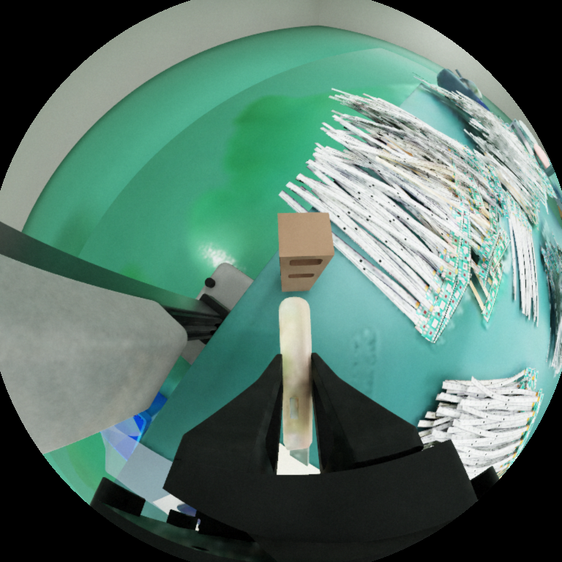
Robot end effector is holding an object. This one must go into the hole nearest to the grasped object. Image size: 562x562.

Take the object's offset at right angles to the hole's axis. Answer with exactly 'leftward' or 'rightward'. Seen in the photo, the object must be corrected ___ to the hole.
rightward
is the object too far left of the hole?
yes
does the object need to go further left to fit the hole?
no
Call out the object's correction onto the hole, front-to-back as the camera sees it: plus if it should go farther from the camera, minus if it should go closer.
-3.4 mm
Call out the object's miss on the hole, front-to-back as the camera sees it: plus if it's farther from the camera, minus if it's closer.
+3.4 mm
